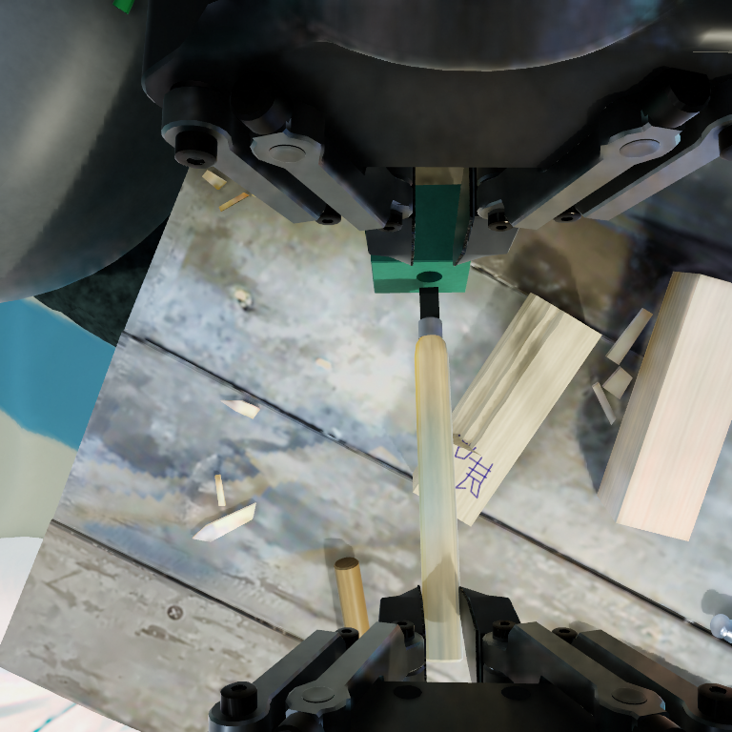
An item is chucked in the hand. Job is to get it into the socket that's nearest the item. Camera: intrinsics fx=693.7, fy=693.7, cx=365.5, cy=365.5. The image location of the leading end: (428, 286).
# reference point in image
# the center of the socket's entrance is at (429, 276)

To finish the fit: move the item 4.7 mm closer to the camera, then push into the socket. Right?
Yes. It's already straight, so go ahead.
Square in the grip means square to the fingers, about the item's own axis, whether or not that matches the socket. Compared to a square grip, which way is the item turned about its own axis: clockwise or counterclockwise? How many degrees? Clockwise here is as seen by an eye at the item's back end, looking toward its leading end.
counterclockwise, 2°
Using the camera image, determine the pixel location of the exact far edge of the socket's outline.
(429, 282)
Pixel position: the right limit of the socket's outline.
(442, 276)
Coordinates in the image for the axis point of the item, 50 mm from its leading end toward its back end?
(434, 419)
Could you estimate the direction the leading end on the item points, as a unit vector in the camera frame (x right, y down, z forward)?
[-0.01, -0.95, 0.31]
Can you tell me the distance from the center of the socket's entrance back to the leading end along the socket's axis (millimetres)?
1.7 mm
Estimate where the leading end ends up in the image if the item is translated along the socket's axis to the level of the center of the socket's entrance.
(428, 282)
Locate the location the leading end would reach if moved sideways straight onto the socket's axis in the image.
(429, 281)
